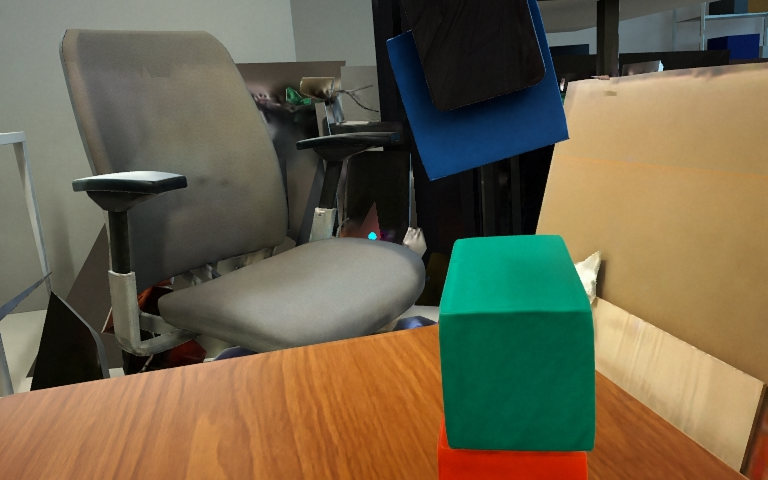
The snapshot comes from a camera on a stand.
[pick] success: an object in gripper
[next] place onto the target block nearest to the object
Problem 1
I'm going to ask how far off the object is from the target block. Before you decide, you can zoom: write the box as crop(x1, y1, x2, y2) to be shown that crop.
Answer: crop(350, 50, 700, 400)
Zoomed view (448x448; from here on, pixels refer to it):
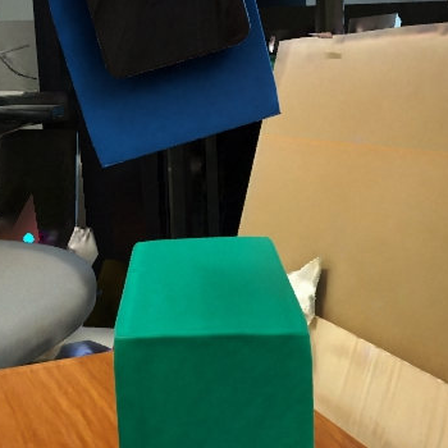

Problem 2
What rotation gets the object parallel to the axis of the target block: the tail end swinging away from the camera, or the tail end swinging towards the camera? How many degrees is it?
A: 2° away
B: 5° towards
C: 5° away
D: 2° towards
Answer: C

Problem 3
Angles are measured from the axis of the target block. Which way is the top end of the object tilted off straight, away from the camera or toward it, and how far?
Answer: Toward the camera, 5 degrees

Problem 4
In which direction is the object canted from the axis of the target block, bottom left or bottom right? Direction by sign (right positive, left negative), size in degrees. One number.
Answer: 14

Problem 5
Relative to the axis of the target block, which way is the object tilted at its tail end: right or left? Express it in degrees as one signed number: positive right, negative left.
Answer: -14
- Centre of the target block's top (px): (205, 275)
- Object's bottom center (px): (187, 125)
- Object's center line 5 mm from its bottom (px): (179, 97)
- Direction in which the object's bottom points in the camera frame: [0.32, 0.91, 0.25]
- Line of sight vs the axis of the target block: 74°
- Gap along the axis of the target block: 26.9 mm
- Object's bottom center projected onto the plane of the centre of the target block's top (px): (193, 276)
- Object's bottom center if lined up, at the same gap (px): (199, 124)
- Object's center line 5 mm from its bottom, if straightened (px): (186, 95)
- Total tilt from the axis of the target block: 14°
